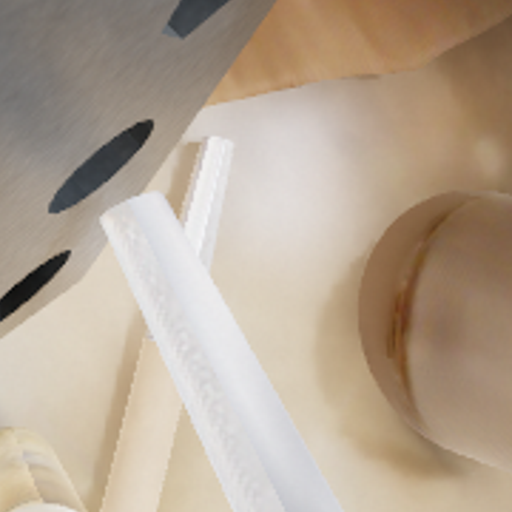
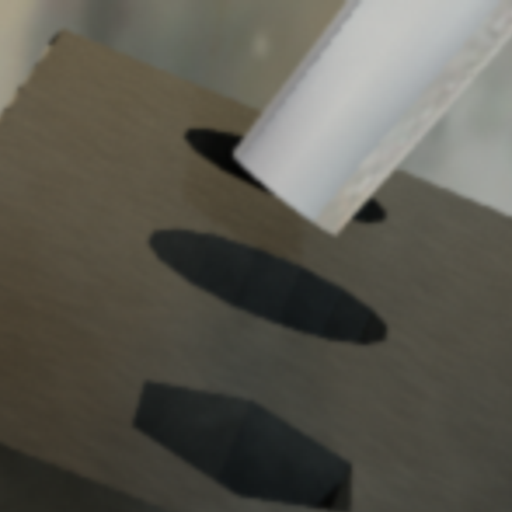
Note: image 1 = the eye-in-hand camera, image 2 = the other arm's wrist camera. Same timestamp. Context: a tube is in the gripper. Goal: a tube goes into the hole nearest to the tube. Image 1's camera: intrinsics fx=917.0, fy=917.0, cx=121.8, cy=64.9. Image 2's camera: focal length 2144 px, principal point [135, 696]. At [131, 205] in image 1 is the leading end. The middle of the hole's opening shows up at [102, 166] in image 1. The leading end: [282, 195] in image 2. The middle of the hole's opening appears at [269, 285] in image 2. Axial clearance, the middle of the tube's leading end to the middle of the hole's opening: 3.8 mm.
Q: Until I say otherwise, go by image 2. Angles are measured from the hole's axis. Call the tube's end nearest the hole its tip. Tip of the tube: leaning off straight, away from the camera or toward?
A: Toward
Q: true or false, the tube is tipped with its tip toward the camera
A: true
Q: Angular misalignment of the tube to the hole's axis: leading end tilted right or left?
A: left
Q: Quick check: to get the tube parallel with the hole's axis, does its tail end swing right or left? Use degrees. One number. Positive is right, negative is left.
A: -16
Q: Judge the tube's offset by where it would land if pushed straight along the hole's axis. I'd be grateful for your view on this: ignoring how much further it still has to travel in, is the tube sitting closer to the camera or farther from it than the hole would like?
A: farther
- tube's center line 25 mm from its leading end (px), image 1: [276, 488]
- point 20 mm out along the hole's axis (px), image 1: [269, 344]
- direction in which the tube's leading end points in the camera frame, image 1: [-0.43, -0.79, 0.44]
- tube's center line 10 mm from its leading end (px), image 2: [420, 27]
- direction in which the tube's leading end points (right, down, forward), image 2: [-0.62, 0.70, 0.36]
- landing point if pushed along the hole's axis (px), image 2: [252, 266]
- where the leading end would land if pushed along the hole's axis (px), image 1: [102, 174]
